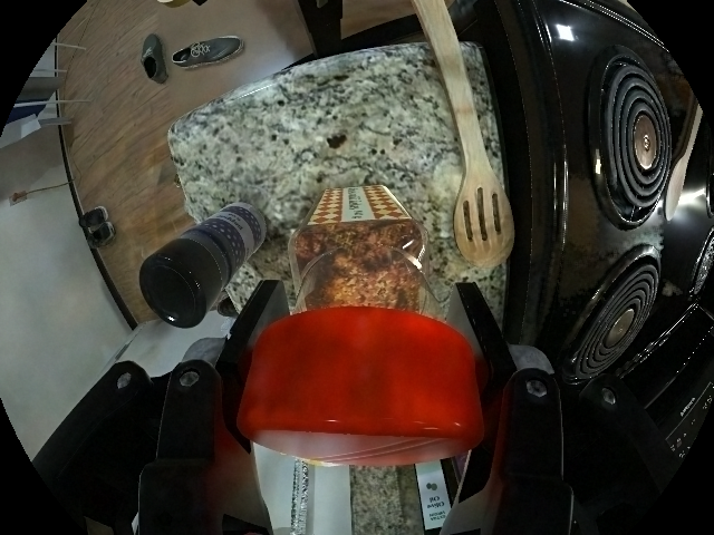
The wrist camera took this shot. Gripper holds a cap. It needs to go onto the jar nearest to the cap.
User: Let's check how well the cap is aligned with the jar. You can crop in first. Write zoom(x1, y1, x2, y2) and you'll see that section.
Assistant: zoom(130, 130, 510, 510)
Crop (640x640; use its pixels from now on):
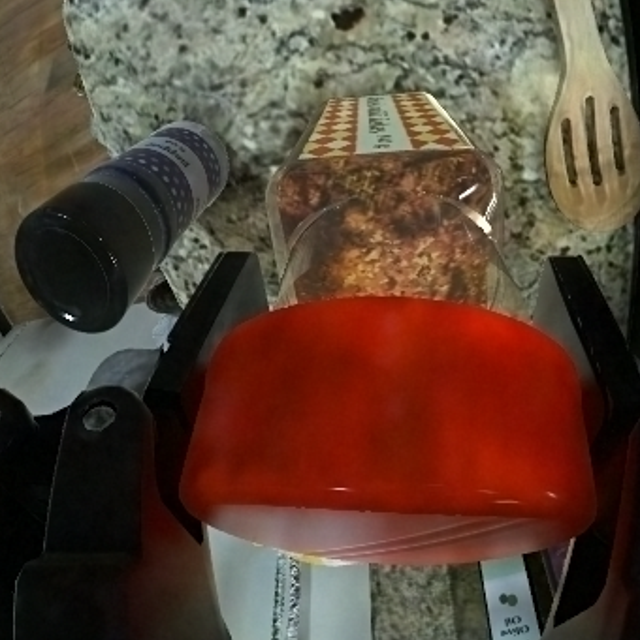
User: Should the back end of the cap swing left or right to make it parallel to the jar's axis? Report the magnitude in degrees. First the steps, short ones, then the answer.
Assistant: Leading end at [392, 409]
20 mm back along its center line: [385, 533]
If it were straight, that would be at [401, 522]
The difference has a component of 18.3 px left
At about 7.67 px/mm, that's 18.3 / 7.67 = 2.4 mm
Its back end leans asin(2.4 / 20) = 7° that way, so its leading end points right
Answer: right, 7 degrees
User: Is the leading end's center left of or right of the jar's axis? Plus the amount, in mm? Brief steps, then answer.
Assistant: Leading end at [392, 409], jar at [401, 361]
Gap along the axis ≈ 14.9 mm
Pushed straight on, it lands at [387, 347]
Its miss has a component of 12.6 px left
Scale that way ≈ 5.43 px/mm
Offset = 12.6 / 5.43 = 2.3 mm
Answer: left, 2.3 mm
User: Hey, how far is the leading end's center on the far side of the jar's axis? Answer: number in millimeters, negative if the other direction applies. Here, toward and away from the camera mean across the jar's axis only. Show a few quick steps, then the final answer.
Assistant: Leading end at [392, 409], jar at [401, 361]
Gap along the axis ≈ 14.9 mm
Pushed straight on, it lands at [387, 347]
Its miss has a component of 14.6 px towards the camera
Scale that way ≈ 3.94 px/mm
Offset = 14.6 / 3.94 = 3.7 mm
Answer: -3.7
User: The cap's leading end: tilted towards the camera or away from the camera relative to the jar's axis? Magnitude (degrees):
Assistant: towards, 14 degrees
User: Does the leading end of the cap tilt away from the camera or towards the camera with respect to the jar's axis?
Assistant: towards
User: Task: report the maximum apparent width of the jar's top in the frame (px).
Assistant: 268 px
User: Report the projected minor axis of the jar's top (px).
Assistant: 198 px
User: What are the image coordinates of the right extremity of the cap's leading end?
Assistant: [570, 402]
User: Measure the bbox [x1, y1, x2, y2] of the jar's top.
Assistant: [265, 240, 532, 441]
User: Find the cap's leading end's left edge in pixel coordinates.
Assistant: [222, 398]
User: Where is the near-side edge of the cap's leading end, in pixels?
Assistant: [368, 291]
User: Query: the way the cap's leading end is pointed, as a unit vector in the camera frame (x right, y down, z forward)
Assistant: [0.06, -0.66, 0.75]
